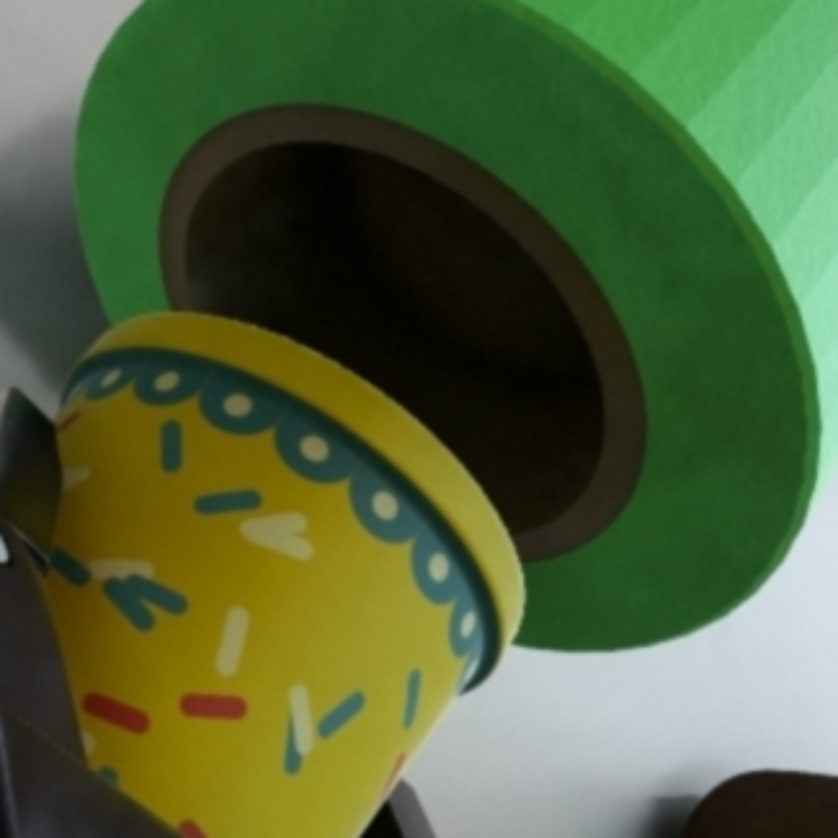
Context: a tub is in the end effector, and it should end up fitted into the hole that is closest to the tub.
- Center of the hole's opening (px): [371, 356]
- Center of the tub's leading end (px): [287, 501]
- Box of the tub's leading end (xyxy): [86, 308, 527, 664]
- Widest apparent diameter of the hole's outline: 487 px
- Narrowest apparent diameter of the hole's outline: 310 px
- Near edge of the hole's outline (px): [496, 216]
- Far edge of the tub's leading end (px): [214, 574]
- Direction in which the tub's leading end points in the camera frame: [0.57, -0.68, 0.46]
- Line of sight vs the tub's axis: 60.5 degrees
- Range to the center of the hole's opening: 11.9 cm
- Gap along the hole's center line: 18.4 mm
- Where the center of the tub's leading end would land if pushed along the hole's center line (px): [390, 387]
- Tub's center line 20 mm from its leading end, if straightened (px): [154, 646]
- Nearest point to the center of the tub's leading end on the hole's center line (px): [265, 468]
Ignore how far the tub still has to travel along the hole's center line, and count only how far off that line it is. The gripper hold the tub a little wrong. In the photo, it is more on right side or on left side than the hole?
Right side
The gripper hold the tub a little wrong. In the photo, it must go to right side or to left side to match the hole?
Left side
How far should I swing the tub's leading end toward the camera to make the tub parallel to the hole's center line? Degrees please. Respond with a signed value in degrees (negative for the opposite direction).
-1.4
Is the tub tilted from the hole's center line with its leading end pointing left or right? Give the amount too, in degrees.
Left, 5.8 degrees
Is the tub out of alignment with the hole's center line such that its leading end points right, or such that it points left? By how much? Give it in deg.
Left, 5.8 degrees
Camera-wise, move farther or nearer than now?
Nearer
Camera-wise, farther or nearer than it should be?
Farther
